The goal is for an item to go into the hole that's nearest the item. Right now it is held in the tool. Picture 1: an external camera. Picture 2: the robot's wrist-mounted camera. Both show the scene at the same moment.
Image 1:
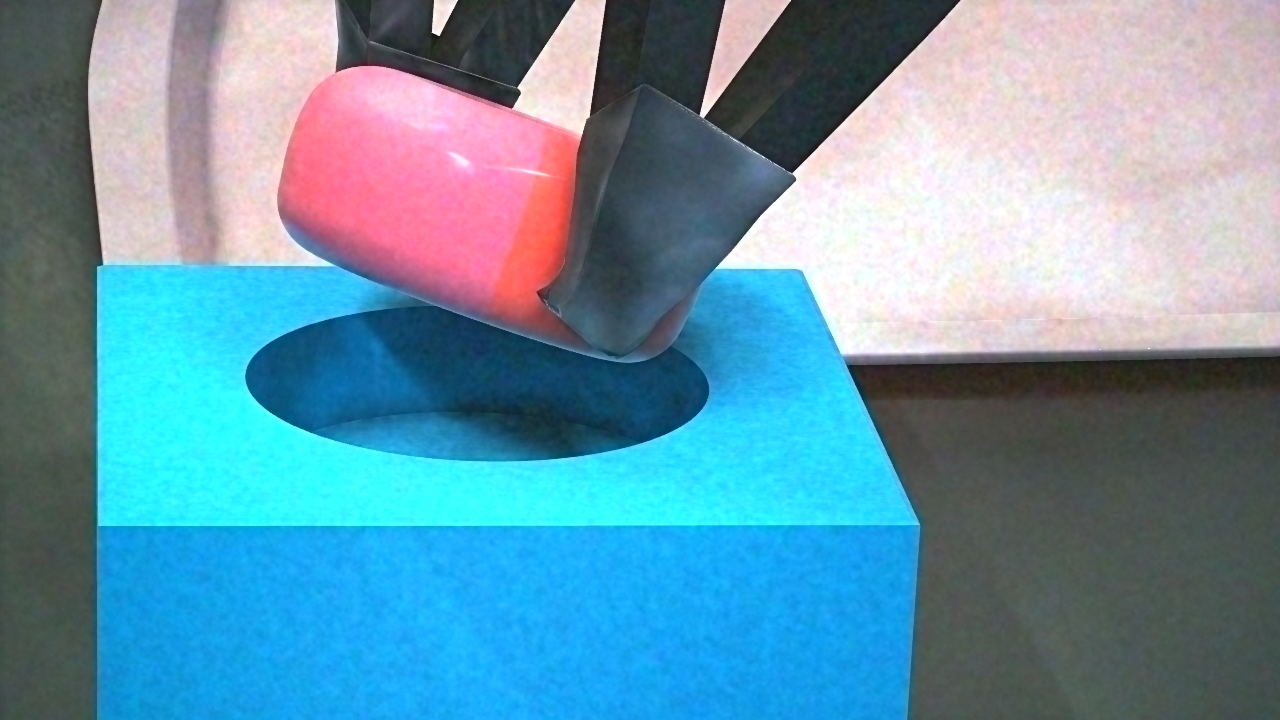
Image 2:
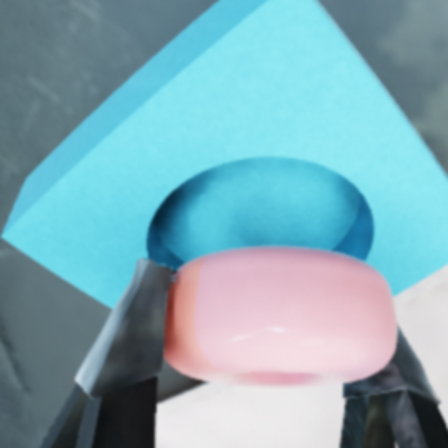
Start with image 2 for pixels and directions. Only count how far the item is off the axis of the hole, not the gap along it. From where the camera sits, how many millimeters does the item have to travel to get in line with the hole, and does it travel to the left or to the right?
3.1 mm, to the left
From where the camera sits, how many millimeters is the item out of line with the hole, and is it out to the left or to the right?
3.1 mm, to the right
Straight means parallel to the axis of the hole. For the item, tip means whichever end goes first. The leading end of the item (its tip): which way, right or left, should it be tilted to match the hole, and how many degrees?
Left, 9°
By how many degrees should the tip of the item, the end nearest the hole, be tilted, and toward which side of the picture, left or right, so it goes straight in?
9° to the left
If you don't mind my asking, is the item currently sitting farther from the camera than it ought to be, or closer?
farther
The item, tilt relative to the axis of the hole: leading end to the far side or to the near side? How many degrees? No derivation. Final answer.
Near side, 21°
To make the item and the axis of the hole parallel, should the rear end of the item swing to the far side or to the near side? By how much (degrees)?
Near side, 21°
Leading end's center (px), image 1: (463, 305)
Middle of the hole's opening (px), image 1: (477, 379)
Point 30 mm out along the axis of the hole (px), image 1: (484, 166)
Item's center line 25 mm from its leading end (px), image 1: (526, 129)
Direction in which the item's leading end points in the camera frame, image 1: [-0.34, 0.94, 0.06]
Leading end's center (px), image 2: (278, 278)
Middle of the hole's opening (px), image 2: (262, 250)
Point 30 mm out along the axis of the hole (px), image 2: (274, 342)
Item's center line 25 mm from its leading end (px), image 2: (276, 373)
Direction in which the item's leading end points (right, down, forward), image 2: [0.02, -0.82, 0.57]
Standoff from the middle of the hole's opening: 9.7 mm
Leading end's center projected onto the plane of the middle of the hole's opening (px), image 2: (273, 251)
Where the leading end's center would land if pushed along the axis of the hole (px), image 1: (461, 373)
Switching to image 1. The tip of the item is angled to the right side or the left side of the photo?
It is angled to the left side.
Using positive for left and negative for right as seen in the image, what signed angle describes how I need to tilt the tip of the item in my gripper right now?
-18°
